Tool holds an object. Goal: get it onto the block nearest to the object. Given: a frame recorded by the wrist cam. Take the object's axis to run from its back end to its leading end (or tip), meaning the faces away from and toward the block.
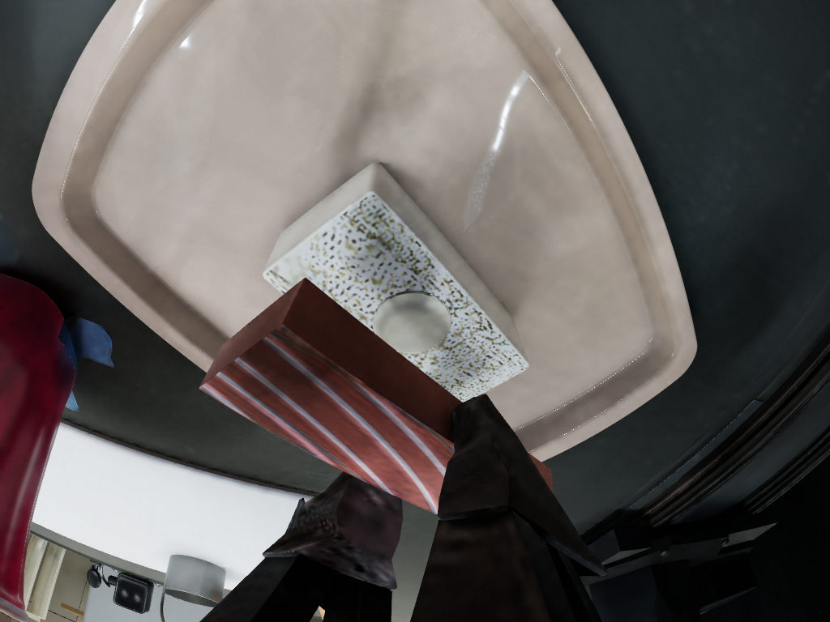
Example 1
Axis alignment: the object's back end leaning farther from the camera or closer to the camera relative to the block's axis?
Farther

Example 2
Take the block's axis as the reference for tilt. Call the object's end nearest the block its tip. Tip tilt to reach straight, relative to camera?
5° away from the camera.

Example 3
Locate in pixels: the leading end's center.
(414, 423)

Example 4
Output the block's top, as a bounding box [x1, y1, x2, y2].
[260, 185, 531, 421]

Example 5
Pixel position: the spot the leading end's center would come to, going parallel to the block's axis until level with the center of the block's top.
(409, 322)

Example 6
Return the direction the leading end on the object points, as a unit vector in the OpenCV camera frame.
[0.04, -0.68, 0.73]

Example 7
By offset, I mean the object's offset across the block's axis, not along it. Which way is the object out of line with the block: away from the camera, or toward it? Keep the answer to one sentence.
It is out of line toward the camera.

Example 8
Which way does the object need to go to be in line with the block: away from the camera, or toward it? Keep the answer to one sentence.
It needs to go away from the camera.

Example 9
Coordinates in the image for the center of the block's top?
(409, 329)

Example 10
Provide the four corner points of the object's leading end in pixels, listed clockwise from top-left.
(221, 344), (304, 275), (551, 468), (471, 494)

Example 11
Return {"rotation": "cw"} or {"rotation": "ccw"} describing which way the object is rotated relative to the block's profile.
{"rotation": "ccw"}

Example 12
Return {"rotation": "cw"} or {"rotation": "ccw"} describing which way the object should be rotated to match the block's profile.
{"rotation": "cw"}

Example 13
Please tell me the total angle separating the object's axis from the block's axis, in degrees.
7
